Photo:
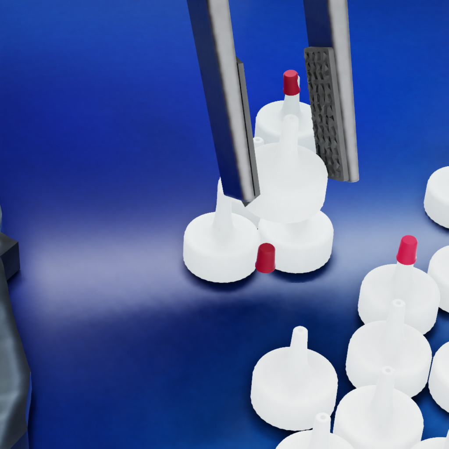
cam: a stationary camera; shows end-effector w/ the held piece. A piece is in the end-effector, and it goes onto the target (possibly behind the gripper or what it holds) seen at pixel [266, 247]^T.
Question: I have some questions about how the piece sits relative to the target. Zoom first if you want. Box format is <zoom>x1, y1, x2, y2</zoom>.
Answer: <zoom>180, 130, 350, 300</zoom>
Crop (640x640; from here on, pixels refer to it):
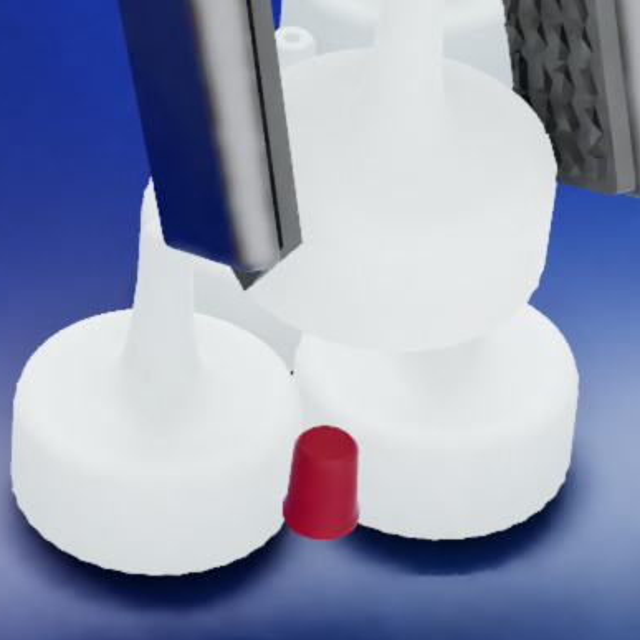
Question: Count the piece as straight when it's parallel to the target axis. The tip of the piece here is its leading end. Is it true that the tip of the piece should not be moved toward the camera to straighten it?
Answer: No
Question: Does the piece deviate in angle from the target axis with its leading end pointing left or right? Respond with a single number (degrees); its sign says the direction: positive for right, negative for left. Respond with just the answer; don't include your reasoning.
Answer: -1
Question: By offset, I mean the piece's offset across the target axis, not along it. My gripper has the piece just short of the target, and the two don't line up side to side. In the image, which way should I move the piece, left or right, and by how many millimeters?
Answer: Left, 3.9 mm
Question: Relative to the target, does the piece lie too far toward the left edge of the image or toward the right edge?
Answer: It lies too far toward the right edge.
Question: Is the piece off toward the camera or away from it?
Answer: away
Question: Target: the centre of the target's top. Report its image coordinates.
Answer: (326, 443)
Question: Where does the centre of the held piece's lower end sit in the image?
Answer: (382, 244)
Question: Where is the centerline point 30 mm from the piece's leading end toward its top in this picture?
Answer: (411, 14)
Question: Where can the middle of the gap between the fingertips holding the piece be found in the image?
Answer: (416, 211)
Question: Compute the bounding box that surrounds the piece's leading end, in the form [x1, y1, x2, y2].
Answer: [220, 140, 544, 353]
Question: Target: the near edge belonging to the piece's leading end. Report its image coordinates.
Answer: (373, 352)
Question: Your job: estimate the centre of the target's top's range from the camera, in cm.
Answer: 53.6 cm
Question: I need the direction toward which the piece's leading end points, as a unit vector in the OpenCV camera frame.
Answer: [-0.07, 0.74, 0.67]
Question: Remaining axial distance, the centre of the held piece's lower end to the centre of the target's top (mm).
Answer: 26.7 mm
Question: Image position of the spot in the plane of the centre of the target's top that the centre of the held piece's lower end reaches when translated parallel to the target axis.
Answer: (364, 442)
